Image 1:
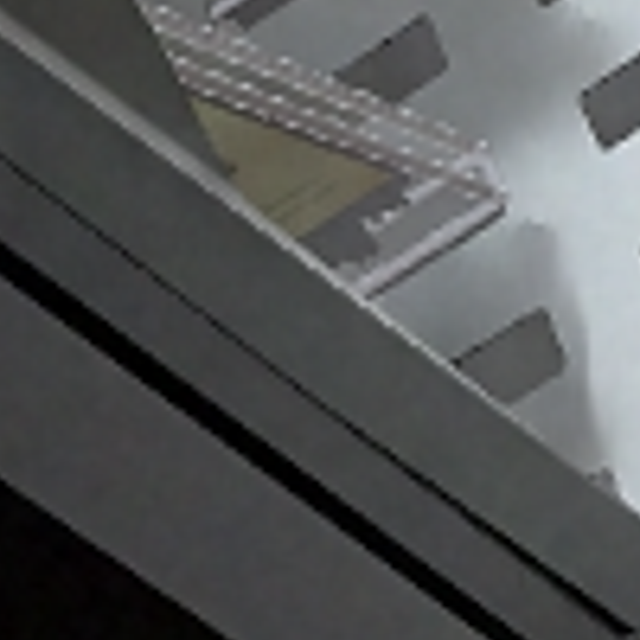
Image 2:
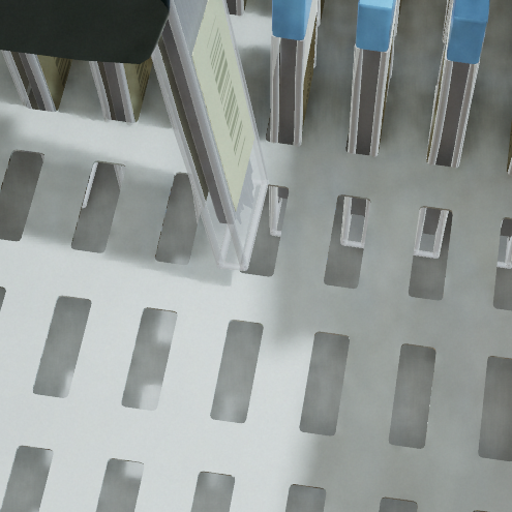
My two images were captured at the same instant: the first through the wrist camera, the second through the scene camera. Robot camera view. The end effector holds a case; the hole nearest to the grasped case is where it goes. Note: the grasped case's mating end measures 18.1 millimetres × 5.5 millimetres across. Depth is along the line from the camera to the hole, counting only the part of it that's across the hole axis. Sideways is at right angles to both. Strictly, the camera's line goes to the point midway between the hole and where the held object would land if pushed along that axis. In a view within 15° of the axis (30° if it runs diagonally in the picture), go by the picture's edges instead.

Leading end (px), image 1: [407, 233]
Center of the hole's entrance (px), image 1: [403, 243]
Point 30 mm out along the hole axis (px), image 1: [178, 105]
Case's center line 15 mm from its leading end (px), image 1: [297, 194]
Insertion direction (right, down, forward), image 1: [0.50, 0.36, 0.79]
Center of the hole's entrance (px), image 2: [264, 229]
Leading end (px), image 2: [243, 224]
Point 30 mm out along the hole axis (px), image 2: [260, 128]
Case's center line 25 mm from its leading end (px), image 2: [217, 130]
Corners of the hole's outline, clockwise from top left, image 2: [256, 182], [290, 187], [273, 278], [237, 273]
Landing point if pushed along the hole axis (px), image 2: [244, 240]
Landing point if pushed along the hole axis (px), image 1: [442, 255]

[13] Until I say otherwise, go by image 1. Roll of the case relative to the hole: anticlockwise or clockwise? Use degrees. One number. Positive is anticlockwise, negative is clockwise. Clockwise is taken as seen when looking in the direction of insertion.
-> -2

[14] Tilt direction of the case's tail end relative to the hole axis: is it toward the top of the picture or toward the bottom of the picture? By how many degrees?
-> 6° down

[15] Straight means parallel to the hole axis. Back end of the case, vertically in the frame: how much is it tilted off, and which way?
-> 6°, down

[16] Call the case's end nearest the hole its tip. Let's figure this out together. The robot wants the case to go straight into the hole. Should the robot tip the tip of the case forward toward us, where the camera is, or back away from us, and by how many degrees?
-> Forward toward us, 5 degrees.

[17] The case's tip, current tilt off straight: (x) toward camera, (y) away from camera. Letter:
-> y

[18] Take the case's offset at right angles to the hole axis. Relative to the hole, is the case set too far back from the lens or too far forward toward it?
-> Too far forward toward the lens, 3.8 mm.
